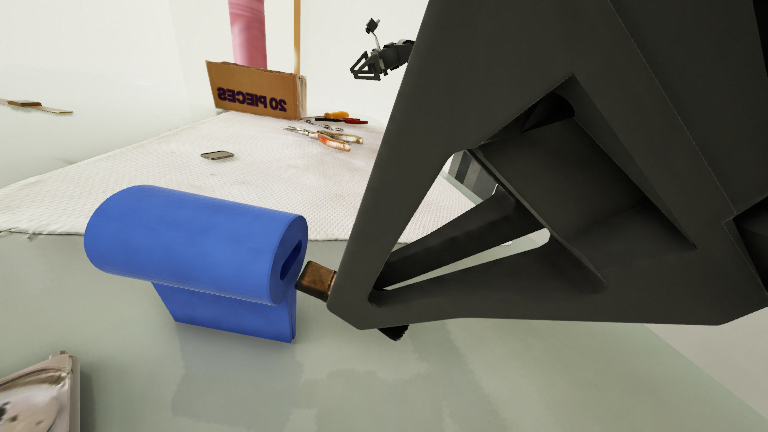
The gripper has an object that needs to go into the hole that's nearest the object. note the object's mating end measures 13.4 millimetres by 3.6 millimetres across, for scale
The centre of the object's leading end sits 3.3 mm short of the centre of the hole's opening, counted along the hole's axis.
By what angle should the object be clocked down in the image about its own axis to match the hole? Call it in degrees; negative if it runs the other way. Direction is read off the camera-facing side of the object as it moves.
+3.4
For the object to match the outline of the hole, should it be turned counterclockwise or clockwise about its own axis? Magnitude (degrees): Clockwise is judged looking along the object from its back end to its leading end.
counterclockwise, 3.4 deg
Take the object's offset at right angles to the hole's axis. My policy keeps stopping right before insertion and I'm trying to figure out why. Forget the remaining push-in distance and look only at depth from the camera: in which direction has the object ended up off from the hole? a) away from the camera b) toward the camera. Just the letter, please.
a
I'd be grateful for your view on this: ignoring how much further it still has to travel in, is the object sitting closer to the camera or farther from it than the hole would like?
farther
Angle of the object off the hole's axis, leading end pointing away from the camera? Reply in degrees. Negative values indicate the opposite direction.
-14.0
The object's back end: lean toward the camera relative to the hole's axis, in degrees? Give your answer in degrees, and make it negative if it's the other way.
-14.0
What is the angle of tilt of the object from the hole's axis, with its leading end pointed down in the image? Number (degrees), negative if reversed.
-12.5
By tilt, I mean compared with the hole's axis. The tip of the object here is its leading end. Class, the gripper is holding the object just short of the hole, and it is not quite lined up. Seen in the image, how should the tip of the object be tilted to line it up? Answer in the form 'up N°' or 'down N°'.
down 12.5°
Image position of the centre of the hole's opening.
x=292, y=258
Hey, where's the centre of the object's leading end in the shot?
x=301, y=272
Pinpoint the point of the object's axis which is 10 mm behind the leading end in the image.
x=329, y=285
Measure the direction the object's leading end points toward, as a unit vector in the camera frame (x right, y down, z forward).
[-0.87, -0.45, -0.18]
